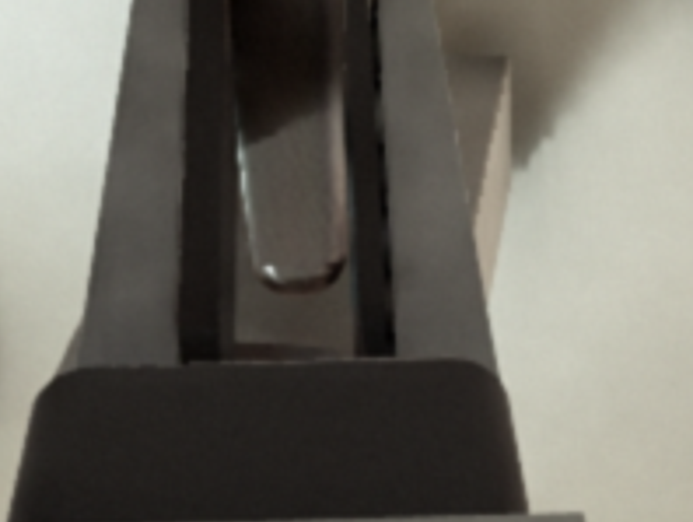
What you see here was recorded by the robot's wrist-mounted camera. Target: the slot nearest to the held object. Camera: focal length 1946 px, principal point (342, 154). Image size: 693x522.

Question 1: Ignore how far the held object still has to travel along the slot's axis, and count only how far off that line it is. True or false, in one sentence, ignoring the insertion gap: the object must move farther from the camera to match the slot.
False, it must not move farther from the camera.

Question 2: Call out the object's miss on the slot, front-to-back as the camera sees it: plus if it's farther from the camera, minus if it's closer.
+6 mm
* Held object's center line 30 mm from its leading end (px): (280, 28)
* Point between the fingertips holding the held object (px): (284, 33)
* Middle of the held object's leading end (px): (301, 297)

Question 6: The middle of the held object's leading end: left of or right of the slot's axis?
Right

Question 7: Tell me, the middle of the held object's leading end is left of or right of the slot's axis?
Right

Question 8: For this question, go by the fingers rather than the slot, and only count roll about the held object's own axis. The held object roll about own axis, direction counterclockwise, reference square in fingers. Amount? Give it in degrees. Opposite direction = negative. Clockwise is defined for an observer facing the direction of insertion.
1
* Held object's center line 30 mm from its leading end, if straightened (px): (278, 32)
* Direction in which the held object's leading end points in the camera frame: [0.05, 0.85, 0.52]

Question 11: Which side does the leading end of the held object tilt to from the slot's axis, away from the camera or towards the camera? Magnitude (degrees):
Towards, 1°
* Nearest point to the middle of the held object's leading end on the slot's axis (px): (274, 338)

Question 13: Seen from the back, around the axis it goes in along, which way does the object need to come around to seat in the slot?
Clockwise
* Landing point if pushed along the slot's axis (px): (303, 318)
